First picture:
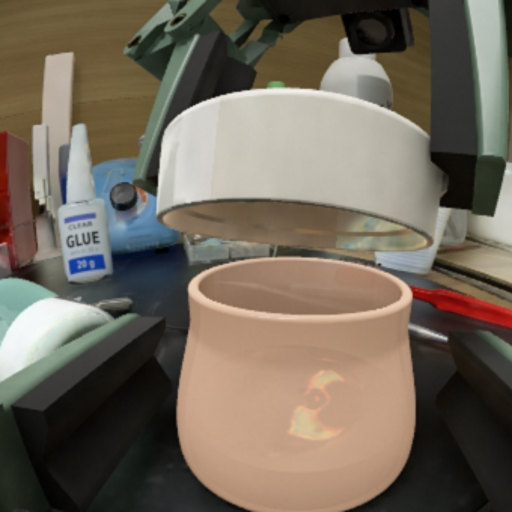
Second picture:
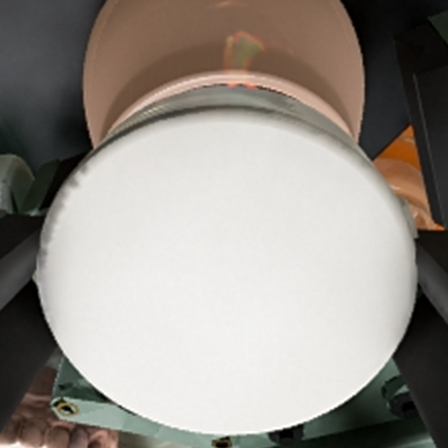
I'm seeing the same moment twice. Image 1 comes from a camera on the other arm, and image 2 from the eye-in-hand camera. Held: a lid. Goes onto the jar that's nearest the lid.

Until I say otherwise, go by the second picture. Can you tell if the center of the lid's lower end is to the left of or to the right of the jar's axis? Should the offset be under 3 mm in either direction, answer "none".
none

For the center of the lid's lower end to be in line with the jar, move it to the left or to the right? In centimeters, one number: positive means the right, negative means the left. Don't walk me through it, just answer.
0.05

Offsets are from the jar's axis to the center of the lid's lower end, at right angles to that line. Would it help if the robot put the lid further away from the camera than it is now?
No

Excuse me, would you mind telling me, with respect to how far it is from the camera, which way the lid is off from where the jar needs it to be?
Too far from the camera

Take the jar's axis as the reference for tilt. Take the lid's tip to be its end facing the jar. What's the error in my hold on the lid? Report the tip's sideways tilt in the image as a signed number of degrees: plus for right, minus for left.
3°

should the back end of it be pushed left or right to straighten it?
right

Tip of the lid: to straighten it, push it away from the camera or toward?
Toward

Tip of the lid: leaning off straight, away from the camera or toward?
Away
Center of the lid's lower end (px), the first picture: (294, 233)
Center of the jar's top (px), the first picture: (300, 278)
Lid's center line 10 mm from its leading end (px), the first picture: (299, 187)
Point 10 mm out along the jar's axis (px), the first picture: (302, 234)
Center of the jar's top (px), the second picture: (229, 195)
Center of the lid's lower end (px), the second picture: (229, 246)
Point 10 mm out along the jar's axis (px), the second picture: (231, 231)
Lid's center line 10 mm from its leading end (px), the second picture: (227, 274)
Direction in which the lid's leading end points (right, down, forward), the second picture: [0.02, -0.50, 0.86]
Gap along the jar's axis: 1.06 cm
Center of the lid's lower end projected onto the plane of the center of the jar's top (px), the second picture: (227, 208)
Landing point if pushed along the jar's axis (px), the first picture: (293, 281)

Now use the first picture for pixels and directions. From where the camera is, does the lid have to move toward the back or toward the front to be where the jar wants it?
back

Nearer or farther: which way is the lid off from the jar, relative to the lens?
Nearer

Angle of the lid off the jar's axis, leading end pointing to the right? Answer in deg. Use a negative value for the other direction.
-4

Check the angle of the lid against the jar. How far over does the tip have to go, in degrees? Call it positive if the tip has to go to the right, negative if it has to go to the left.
+4°

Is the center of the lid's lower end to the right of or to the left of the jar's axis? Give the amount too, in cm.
0.16 cm left

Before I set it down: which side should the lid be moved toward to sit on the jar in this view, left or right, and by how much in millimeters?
Right, 1.6 millimeters
